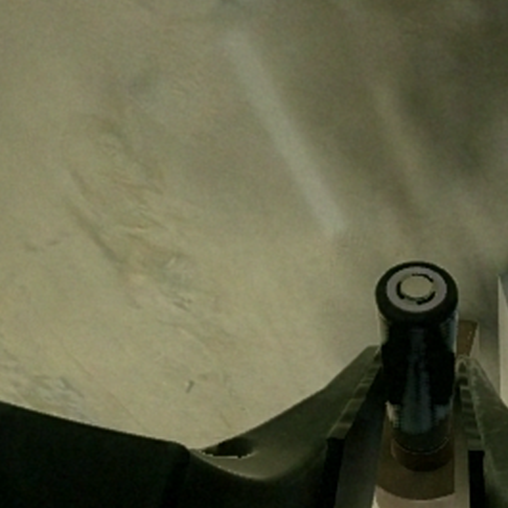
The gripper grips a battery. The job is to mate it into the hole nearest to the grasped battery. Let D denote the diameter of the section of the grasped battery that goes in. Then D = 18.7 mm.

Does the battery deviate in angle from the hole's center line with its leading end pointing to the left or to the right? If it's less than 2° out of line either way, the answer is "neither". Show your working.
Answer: Leading end at [420, 429]
50 mm back along its center line: [418, 331]
If it were straight, that would be at [399, 318]
The difference has a component of 16.0 px to the right
At about 4.15 px/mm, that's 16.0 / 4.15 = 3.9 mm
Its rear end leans asin(3.9 / 50) = 4° that way, so its leading end points to the left
Answer: left
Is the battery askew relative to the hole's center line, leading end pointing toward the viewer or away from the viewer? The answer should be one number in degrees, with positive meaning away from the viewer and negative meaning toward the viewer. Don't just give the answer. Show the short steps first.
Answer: If it were straight, the battery would be seen about 33° from end-on
It's seen about 28° from end-on
Its rear end leans 33 - 28 = 5° toward the viewer, so its leading end points away from the viewer
Answer: 5
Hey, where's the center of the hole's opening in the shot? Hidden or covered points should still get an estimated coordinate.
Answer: [424, 442]
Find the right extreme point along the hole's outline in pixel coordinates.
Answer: [457, 436]
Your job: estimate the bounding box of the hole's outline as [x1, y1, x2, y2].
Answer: [391, 415, 457, 471]
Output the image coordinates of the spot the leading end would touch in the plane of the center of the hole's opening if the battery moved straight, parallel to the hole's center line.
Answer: [423, 443]
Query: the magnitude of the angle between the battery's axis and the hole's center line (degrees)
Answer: 7
